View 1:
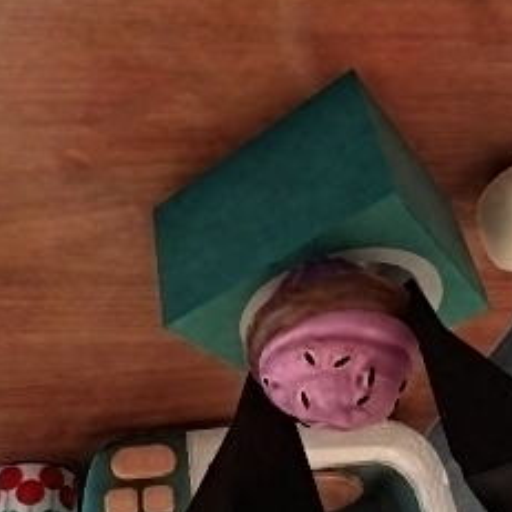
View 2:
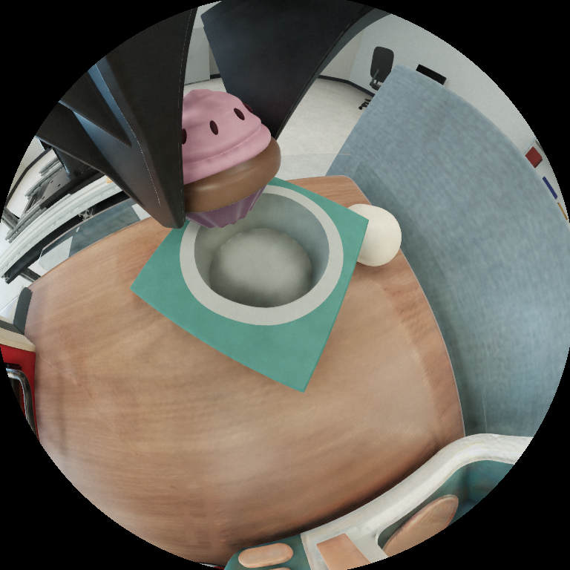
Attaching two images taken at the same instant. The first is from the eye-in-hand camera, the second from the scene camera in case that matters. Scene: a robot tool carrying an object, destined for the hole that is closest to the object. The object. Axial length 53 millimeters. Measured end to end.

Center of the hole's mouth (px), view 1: (340, 315)
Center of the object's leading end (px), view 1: (321, 286)
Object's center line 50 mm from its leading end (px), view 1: (348, 418)
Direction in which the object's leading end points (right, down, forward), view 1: [-0.07, -0.78, 0.63]
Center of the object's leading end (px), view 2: (223, 207)
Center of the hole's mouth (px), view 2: (261, 240)
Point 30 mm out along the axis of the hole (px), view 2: (264, 184)
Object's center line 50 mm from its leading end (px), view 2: (194, 98)
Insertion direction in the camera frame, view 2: [-0.12, 0.36, 0.92]
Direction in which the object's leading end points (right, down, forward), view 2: [0.00, 0.45, 0.89]
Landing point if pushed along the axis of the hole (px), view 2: (224, 211)
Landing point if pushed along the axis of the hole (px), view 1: (320, 279)
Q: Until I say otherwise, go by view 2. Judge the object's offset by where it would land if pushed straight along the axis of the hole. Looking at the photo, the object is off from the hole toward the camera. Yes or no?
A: No
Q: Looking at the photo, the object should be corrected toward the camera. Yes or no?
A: Yes
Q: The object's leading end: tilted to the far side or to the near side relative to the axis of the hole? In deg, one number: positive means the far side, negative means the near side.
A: -6.6
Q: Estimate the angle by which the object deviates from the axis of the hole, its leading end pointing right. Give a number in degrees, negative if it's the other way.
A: 5.9
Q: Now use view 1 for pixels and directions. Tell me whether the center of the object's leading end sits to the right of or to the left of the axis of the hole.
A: Left
